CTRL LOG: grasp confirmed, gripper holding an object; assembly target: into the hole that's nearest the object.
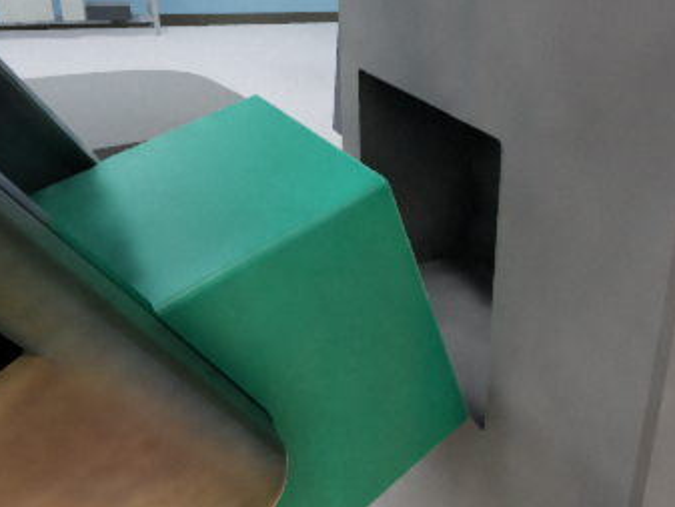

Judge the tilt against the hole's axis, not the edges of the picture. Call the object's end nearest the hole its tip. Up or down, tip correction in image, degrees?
Down 18°
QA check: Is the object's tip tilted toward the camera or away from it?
The tip is tilted 5° toward the camera.
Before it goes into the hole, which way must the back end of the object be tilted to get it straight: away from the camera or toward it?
The back end must be tilted 5° toward the camera.
